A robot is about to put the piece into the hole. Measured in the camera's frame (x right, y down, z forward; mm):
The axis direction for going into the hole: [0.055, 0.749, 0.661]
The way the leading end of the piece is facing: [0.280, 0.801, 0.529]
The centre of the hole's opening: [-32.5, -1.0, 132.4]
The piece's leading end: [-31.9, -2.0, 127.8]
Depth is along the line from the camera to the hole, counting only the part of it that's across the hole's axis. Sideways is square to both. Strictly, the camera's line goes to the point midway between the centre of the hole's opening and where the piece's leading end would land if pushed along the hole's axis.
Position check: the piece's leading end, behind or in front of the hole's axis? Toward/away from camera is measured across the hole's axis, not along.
In front
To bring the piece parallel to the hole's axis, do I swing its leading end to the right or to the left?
Left
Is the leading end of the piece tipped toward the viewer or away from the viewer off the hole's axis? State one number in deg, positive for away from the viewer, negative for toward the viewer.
-12
